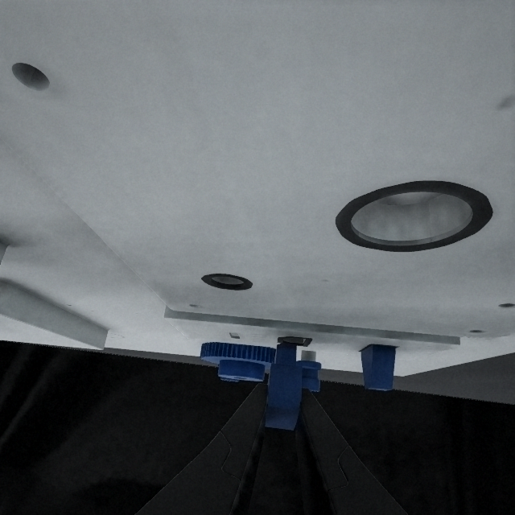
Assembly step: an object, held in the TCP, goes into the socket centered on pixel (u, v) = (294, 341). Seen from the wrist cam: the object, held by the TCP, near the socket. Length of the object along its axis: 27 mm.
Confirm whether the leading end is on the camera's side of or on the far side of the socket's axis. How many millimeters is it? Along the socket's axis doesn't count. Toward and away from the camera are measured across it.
Hard to tell from this view: somewhere between 12.0 mm to the camera's side and 0.0 mm. A closer look or another angle would help.

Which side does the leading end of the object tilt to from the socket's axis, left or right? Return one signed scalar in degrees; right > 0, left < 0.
-1

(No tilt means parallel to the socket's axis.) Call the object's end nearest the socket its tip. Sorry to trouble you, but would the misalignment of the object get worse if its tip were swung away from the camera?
Yes

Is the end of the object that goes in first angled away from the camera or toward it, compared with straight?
away
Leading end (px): (284, 353)
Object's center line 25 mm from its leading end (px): (281, 413)
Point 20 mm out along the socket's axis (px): (291, 387)
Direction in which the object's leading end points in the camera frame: [0.10, -0.72, 0.68]
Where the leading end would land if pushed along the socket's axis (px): (285, 336)
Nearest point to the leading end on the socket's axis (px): (293, 357)
